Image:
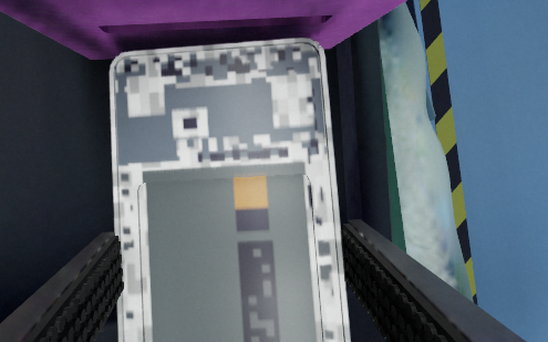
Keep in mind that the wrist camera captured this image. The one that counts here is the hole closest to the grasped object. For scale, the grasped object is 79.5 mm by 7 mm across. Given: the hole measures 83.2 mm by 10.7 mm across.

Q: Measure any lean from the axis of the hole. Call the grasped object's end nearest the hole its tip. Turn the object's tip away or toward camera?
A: toward
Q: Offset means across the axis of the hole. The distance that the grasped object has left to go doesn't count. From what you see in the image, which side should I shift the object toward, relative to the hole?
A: The right
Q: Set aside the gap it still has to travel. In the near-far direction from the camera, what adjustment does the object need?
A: Move it nearer the camera.
